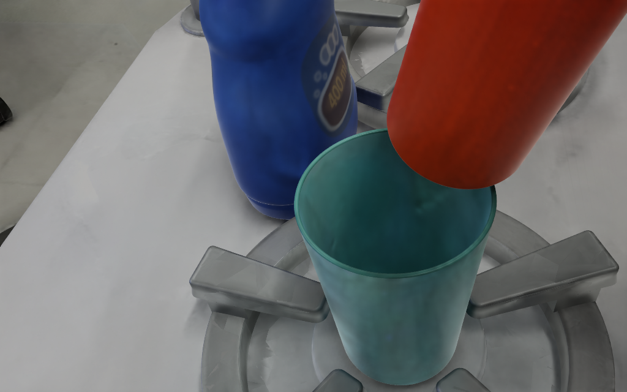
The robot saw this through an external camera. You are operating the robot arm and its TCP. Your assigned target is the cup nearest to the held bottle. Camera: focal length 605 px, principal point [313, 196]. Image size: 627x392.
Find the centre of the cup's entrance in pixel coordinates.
[392, 194]
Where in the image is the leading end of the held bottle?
[456, 129]
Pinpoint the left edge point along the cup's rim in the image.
[299, 193]
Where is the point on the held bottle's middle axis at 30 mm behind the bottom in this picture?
[497, 44]
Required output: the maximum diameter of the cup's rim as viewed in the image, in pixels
193 px
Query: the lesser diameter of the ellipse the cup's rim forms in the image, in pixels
143 px
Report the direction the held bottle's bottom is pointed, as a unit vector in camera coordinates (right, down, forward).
[-0.07, 0.47, 0.88]
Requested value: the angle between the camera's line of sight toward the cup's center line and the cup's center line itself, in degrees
42°
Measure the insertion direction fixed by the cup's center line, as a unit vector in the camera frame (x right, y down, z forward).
[0.13, 0.66, 0.74]
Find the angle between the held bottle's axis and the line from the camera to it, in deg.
38°
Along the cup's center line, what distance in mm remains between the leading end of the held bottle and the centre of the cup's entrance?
7.6 mm
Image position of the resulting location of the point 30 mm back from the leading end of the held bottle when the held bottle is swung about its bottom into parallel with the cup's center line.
[462, 21]
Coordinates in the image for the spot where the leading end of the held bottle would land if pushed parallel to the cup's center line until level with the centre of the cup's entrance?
[455, 151]
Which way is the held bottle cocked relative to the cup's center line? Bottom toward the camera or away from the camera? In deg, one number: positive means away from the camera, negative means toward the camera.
13
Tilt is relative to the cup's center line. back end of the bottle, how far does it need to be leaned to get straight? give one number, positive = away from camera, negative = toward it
+13°
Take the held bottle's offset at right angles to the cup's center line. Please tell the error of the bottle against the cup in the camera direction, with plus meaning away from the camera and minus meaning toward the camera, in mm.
+14.8 mm
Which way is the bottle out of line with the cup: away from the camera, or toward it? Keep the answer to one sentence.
It is out of line away from the camera.
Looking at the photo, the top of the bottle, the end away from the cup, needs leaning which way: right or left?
left
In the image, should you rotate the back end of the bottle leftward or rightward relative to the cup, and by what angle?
Leftward, 13°
